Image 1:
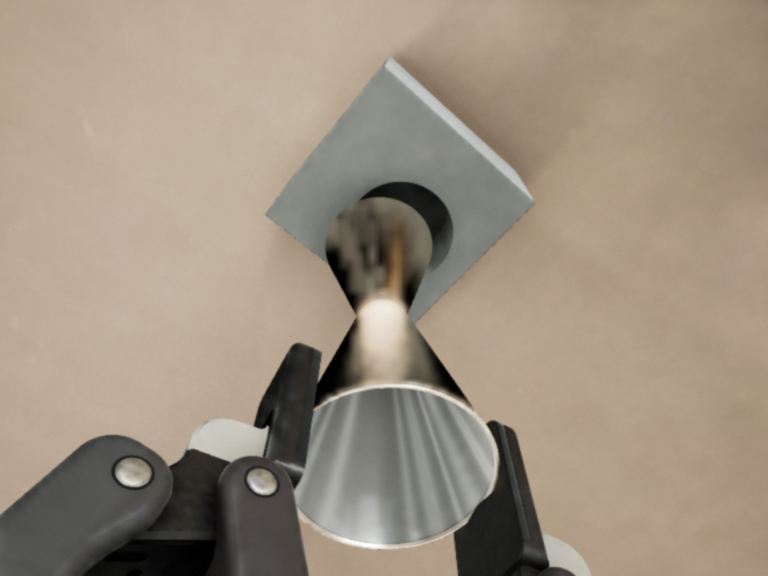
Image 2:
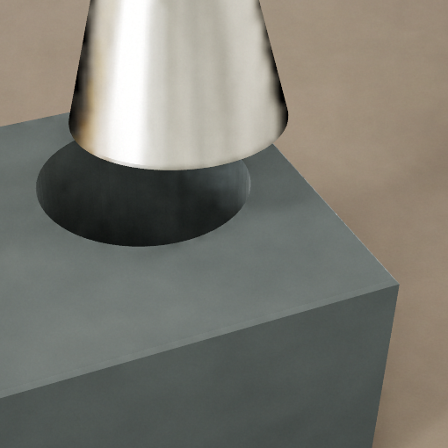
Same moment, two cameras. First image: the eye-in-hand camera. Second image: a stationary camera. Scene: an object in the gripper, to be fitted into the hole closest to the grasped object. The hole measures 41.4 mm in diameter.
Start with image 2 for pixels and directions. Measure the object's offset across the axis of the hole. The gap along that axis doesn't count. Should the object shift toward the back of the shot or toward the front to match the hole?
Toward the back

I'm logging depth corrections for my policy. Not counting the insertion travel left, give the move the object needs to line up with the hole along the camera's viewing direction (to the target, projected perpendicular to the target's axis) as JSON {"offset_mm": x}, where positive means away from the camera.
{"offset_mm": 4}

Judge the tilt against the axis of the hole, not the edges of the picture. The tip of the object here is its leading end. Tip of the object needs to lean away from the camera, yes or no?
Yes

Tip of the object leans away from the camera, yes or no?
No

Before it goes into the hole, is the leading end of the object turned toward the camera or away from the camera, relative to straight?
toward

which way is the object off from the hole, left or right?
right

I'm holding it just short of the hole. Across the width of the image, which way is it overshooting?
To the right.
